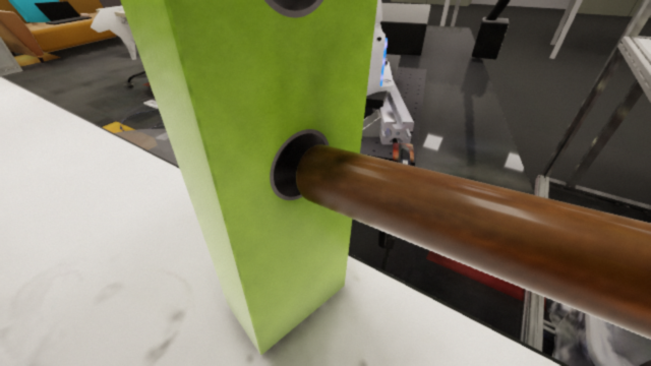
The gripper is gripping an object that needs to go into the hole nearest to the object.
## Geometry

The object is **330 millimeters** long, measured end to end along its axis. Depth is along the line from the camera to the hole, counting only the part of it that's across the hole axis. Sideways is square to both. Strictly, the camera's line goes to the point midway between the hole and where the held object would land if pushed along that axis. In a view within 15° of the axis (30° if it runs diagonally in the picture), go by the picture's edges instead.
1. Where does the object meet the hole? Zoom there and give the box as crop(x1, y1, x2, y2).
crop(240, 50, 540, 350)
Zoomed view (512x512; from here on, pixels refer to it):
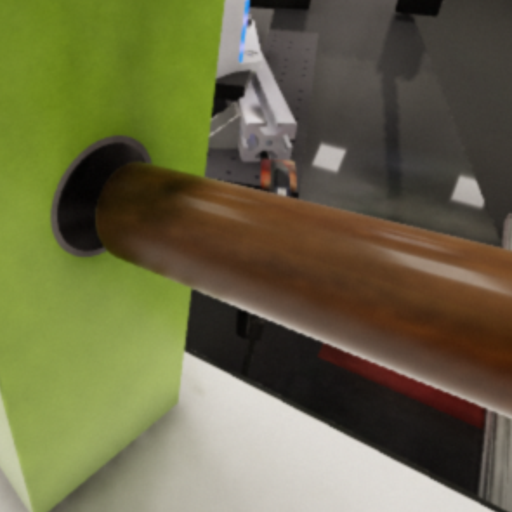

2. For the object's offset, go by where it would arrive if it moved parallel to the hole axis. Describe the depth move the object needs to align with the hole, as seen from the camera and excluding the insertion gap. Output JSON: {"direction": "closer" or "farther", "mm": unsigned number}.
{"direction": "closer", "mm": 1}

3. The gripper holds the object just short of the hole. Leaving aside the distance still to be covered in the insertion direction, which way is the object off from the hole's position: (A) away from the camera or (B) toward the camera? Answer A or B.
A

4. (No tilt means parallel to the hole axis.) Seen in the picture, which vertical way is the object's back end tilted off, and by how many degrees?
Up, 12°

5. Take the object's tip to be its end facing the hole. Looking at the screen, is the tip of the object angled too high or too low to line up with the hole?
Too low
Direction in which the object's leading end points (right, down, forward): [-0.72, -0.25, 0.64]

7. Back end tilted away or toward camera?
toward

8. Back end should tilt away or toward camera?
away
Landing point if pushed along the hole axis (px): [112, 200]
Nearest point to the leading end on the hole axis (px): [117, 207]
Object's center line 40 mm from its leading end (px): [360, 286]
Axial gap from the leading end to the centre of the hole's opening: 3 mm
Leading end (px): [124, 208]
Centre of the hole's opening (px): [105, 199]
